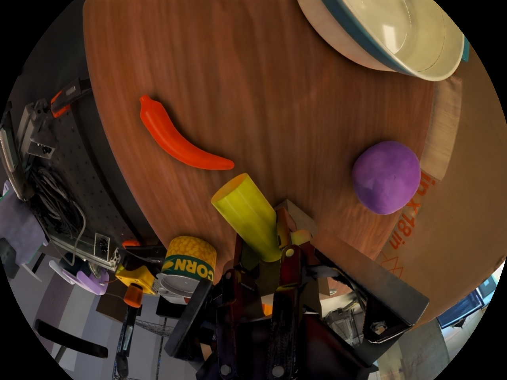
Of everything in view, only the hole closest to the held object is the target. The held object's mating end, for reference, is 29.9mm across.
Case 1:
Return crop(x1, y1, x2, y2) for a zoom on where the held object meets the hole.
crop(170, 130, 350, 310)
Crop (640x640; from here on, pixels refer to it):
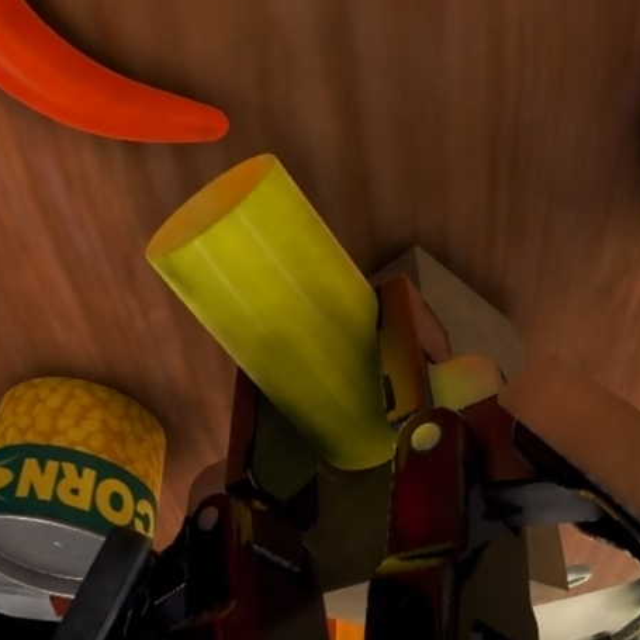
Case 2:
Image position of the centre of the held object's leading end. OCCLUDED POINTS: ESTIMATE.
[379, 415]
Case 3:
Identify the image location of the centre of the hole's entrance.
[358, 420]
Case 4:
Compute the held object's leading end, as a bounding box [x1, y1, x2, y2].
[322, 364, 440, 470]
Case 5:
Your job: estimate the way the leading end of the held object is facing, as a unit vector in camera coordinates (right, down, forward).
[0.57, 0.76, 0.31]
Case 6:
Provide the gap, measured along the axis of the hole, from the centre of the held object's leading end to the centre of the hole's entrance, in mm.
5.4 mm
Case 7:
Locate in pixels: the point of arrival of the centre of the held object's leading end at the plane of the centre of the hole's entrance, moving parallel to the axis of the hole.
[395, 424]
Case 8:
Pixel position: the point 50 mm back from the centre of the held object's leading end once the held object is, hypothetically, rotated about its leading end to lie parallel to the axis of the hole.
[190, 305]
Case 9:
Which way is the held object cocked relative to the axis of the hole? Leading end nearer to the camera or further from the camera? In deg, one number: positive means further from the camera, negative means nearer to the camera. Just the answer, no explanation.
-1.3
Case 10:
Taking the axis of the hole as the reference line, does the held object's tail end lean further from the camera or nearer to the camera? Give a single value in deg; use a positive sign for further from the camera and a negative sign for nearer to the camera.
+1.3
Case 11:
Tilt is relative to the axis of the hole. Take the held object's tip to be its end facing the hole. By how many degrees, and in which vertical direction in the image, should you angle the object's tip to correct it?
16.7° up
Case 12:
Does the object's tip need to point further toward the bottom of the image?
No
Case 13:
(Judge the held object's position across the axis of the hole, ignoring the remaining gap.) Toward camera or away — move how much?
12.1 mm away from the camera.
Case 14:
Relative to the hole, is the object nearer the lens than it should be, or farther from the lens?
Nearer
